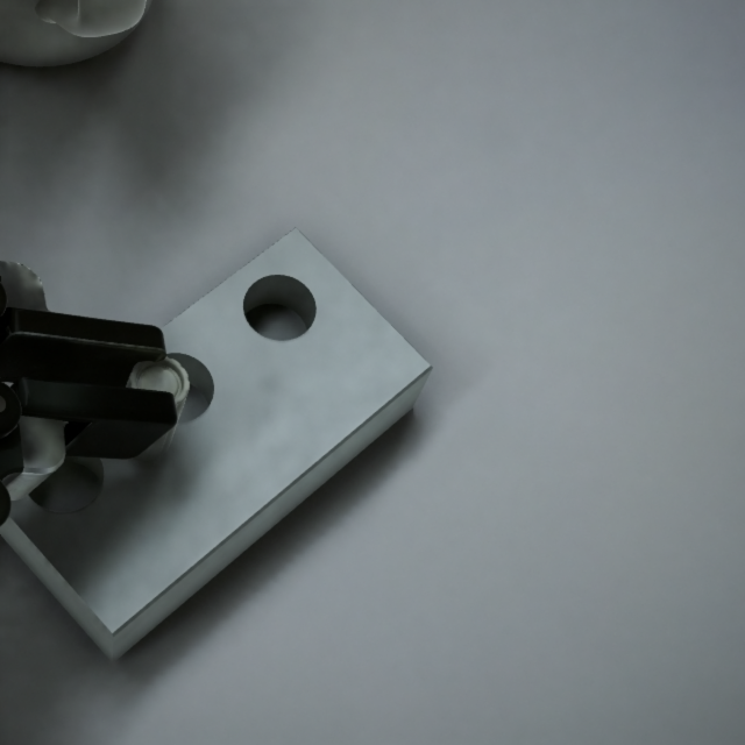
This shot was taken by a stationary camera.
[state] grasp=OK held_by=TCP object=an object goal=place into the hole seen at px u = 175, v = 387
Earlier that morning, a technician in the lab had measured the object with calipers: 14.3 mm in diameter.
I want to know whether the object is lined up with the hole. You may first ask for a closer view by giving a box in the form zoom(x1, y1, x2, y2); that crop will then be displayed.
zoom(0, 330, 250, 580)
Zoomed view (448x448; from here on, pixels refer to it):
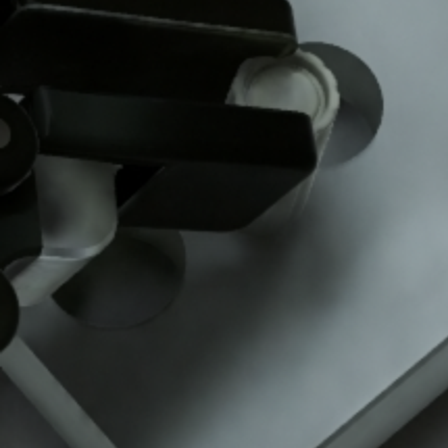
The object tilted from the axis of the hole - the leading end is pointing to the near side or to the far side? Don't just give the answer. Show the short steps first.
Leading end at (254, 186)
20 mm back along its center line: (276, 120)
If it were straight, that would be at (257, 130)
The difference has a component of 11.7 px to the far side
At about 7.36 px/mm, that's 11.7 / 7.36 = 1.6 mm
Its tail end leans asin(1.6 / 20) = 5° that way, so its leading end points to the near side
Answer: Near side
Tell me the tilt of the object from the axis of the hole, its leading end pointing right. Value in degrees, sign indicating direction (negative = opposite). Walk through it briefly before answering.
Leading end at (254, 186)
20 mm back along its center line: (276, 120)
If it were straight, that would be at (257, 130)
The difference has a component of 18.0 px right
At about 8.04 px/mm, that's 18.0 / 8.04 = 2.2 mm
Its tail end leans asin(2.2 / 20) = 6° that way, so its leading end points left
Answer: -6
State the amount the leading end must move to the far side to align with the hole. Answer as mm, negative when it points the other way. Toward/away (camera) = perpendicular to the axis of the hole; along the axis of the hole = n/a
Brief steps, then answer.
Leading end at (254, 186), hole at (314, 104)
Gap along the axis ≈ 1.2 mm
Pushed straight in, it lands at (254, 190)
Its miss has a component of 90.5 px to the near side
Scale that way ≈ 6.92 px/mm
Offset = 90.5 / 6.92 = 13.1 mm
Answer: 13.1
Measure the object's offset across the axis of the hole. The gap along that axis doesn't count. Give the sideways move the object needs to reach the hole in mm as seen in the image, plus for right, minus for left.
+7.0 mm
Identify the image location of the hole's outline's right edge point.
(383, 110)
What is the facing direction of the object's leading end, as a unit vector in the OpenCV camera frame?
[-0.28, 0.45, 0.85]
